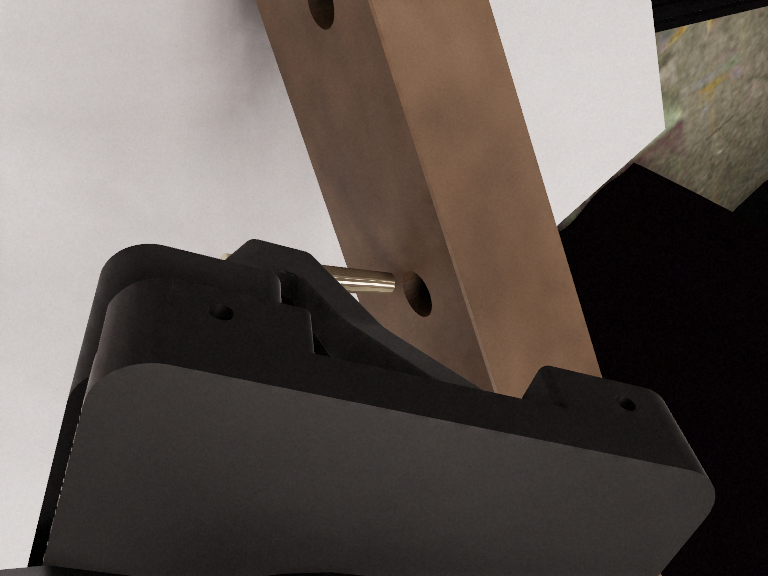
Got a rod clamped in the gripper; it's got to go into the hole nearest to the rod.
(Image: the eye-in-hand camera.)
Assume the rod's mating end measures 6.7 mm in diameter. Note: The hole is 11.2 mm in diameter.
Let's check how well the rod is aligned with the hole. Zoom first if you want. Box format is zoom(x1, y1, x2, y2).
zoom(300, 200, 470, 370)
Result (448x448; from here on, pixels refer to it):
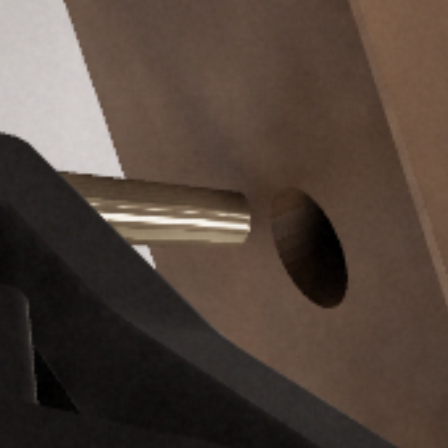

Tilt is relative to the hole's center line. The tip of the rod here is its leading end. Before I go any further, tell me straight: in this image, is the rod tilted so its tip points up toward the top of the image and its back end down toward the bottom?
No

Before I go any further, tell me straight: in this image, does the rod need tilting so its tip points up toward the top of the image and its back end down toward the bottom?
Yes

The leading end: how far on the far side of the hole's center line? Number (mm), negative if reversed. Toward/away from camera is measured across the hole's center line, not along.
6.3

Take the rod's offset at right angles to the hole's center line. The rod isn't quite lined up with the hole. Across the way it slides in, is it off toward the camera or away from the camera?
away

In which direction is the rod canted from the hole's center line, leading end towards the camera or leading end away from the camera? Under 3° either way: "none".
Away

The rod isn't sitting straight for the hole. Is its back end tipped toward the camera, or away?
Toward

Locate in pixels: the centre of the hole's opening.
(308, 247)

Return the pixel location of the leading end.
(238, 220)

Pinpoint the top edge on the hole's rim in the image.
(282, 187)

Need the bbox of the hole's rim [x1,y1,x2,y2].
[270, 186, 347, 308]

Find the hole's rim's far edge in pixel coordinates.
(280, 259)

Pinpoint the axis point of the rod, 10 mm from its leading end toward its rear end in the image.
(136, 212)

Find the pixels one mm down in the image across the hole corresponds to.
11.7

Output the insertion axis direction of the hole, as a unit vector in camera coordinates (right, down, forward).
[0.83, -0.35, 0.44]

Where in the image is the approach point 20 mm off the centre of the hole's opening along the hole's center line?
(110, 335)

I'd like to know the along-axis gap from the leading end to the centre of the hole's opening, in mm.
2.0

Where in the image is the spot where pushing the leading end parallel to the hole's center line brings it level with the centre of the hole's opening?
(256, 212)

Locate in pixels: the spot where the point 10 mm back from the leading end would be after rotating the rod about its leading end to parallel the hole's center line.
(142, 261)

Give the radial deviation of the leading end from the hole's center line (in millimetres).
7.8
